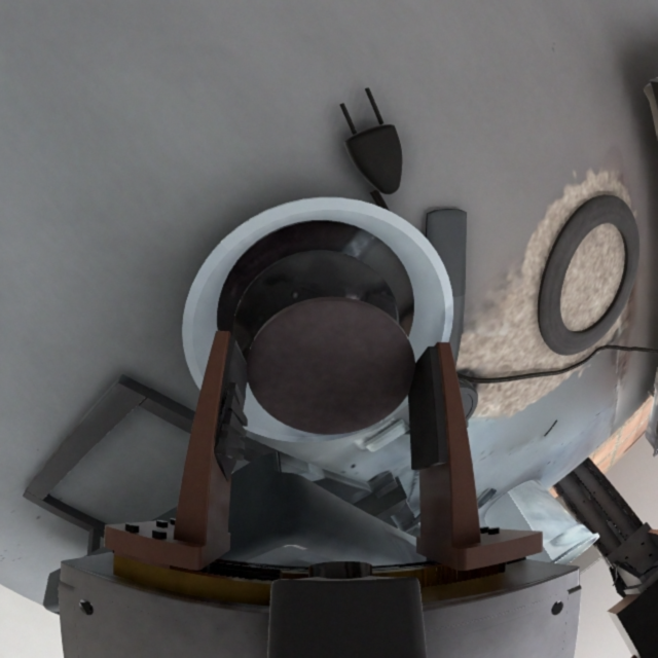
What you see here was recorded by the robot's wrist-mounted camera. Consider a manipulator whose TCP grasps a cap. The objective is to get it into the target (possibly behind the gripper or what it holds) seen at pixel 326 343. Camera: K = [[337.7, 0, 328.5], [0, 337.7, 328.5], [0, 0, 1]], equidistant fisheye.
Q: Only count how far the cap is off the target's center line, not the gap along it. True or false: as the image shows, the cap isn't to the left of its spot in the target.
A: False
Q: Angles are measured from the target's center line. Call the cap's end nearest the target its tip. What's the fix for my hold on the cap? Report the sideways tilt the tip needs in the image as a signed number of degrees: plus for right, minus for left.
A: -10°
